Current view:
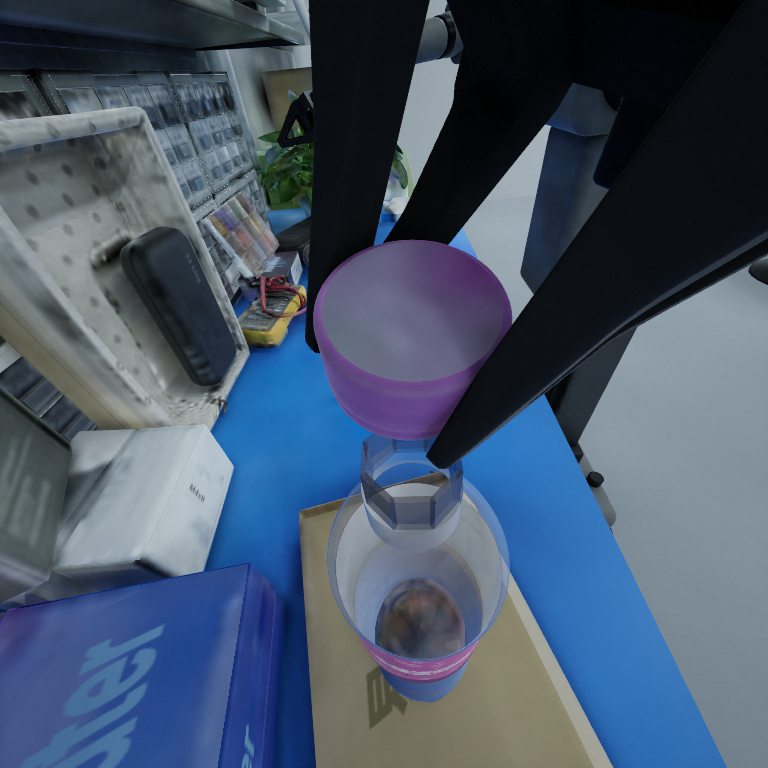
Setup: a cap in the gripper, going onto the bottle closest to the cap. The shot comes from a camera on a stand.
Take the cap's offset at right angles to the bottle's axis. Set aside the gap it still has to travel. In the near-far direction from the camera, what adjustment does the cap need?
Move it nearer the camera.

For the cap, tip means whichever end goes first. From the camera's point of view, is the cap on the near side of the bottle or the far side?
The far side.

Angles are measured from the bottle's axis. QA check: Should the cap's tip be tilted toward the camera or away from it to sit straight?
The tip should be tilted 19° toward the camera.

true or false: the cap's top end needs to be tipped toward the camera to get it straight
false

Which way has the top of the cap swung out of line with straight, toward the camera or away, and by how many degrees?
Toward the camera, 19°

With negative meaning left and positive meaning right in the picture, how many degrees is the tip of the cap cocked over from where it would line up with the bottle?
-3°

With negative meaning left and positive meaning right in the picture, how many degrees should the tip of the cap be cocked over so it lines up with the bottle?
3°
